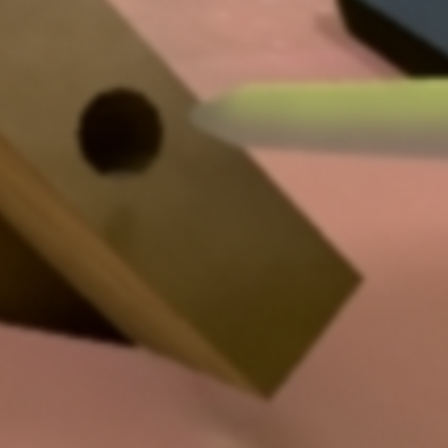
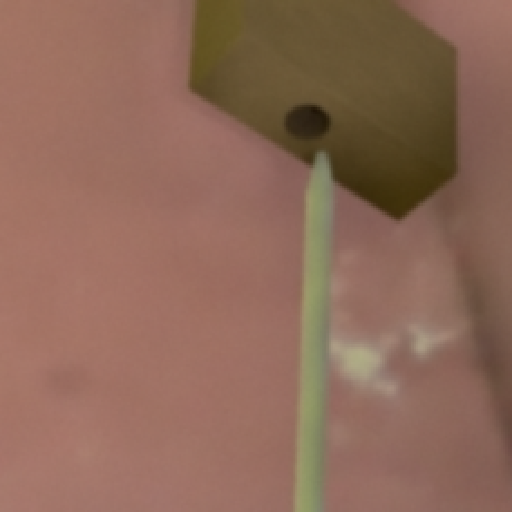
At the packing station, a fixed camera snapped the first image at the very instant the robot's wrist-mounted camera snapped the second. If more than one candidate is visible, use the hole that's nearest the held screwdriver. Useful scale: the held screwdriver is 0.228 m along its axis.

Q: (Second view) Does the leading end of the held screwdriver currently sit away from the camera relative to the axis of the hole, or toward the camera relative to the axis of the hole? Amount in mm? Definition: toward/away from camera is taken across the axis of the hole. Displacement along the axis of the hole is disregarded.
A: Toward, 2 mm

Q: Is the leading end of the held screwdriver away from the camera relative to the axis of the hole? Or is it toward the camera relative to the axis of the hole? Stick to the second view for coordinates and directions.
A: Toward

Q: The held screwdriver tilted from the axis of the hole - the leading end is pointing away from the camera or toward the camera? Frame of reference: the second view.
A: Toward

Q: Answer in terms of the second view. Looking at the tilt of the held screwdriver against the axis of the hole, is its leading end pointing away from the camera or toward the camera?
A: Toward

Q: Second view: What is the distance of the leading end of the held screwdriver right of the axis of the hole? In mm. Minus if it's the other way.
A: 2

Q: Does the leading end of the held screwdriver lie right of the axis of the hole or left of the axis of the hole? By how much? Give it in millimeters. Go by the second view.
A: Right, 2 mm
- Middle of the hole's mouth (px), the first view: (120, 133)
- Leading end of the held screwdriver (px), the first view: (199, 115)
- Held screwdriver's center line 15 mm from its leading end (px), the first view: (311, 118)
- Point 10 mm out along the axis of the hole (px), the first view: (175, 134)
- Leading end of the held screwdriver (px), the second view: (321, 154)
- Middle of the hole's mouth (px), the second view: (307, 122)
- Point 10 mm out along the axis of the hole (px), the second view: (305, 169)
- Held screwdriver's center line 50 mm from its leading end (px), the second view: (312, 418)
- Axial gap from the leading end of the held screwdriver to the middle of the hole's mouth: 8 mm
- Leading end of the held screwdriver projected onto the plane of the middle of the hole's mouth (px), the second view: (323, 114)
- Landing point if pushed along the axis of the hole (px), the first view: (151, 116)
